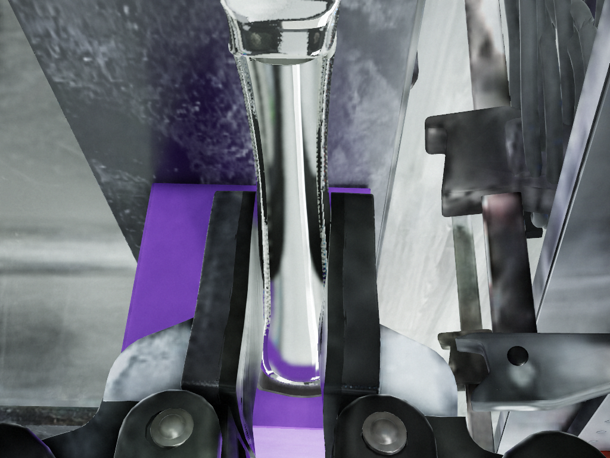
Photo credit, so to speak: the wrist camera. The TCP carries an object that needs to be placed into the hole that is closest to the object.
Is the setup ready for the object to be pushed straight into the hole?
Yes. It's lined up and straight, so guide it straight in.
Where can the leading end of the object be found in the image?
(302, 371)
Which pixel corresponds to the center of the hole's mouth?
(302, 373)
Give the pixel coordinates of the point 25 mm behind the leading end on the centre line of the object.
(300, 331)
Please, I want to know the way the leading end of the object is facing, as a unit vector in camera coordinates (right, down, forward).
[0.01, 0.52, 0.86]
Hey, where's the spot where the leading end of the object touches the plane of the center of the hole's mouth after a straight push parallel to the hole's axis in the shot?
(302, 374)
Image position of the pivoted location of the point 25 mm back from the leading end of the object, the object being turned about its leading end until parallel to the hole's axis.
(299, 334)
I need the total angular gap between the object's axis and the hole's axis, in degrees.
1.6°
